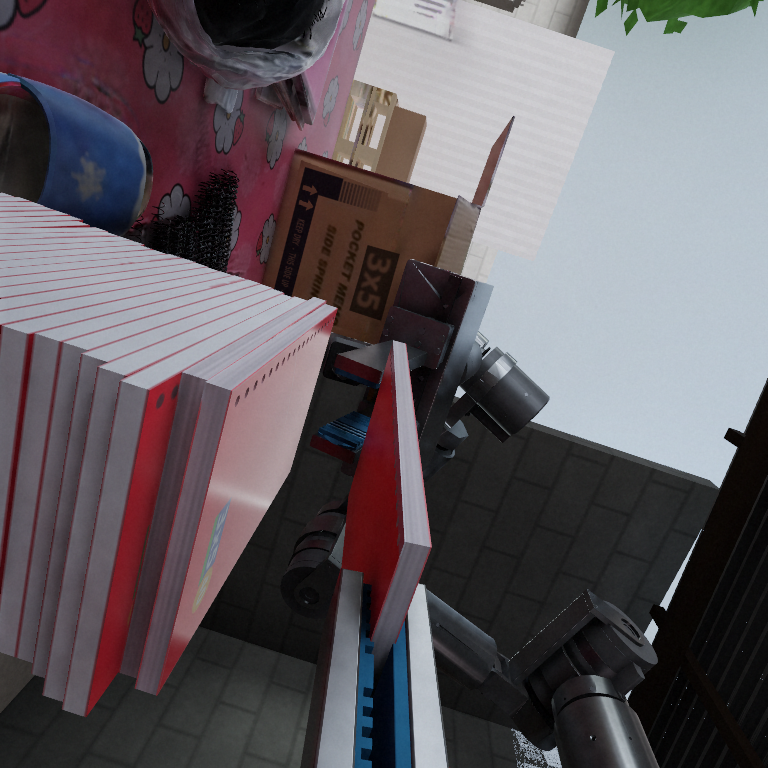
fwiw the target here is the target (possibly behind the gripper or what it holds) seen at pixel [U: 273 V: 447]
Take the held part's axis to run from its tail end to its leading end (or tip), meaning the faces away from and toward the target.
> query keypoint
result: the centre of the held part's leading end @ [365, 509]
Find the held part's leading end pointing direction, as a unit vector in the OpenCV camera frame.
[-0.97, -0.24, -0.10]
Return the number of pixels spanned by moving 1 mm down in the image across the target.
3.0
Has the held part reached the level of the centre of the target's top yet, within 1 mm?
no
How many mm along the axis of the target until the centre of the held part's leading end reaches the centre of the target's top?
35.6 mm
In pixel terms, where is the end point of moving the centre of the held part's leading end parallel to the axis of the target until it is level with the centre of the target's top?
[264, 476]
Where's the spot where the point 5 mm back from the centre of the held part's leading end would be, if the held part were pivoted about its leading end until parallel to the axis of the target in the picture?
[379, 514]
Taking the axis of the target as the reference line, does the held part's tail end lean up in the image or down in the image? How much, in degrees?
up, 6 degrees
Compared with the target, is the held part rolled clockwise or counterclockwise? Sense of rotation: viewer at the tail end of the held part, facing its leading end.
counterclockwise
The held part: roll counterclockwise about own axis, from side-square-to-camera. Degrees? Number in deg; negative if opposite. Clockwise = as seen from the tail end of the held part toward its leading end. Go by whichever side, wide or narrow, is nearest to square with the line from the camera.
35
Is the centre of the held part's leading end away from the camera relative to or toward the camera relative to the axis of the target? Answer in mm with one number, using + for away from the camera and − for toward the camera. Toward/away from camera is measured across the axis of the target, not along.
4.6
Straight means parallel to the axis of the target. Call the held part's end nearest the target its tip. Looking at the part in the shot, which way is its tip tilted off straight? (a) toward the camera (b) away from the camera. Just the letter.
a
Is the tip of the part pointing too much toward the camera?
Yes
